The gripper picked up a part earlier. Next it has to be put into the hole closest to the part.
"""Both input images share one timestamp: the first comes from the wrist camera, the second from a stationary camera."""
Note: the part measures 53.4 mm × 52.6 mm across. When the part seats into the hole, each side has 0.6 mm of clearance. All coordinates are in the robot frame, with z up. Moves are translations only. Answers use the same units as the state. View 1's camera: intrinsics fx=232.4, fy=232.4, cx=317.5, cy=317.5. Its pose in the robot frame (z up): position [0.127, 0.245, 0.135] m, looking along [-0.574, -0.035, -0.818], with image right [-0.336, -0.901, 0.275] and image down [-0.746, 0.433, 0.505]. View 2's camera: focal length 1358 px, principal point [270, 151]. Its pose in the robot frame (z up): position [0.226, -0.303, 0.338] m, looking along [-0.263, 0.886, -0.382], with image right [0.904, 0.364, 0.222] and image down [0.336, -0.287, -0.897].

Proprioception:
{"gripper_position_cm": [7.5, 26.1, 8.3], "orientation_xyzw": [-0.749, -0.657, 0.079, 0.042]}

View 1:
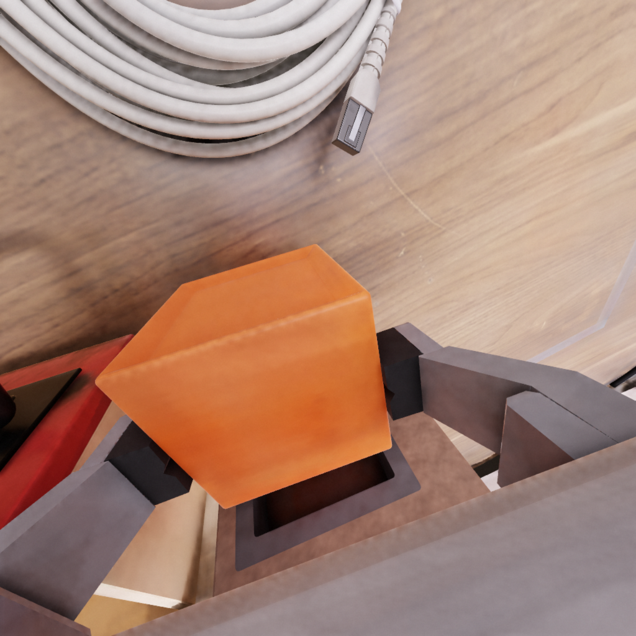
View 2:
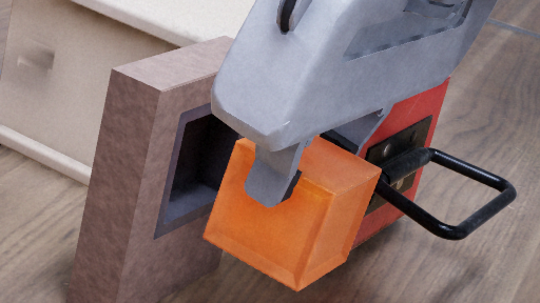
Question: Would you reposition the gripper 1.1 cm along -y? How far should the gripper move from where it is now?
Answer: [0.0, -1.1, 0.0]
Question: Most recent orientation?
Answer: [-0.749, -0.657, 0.079, 0.042]
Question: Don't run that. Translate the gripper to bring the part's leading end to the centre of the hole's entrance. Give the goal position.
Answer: [5.2, 26.5, 8.2]
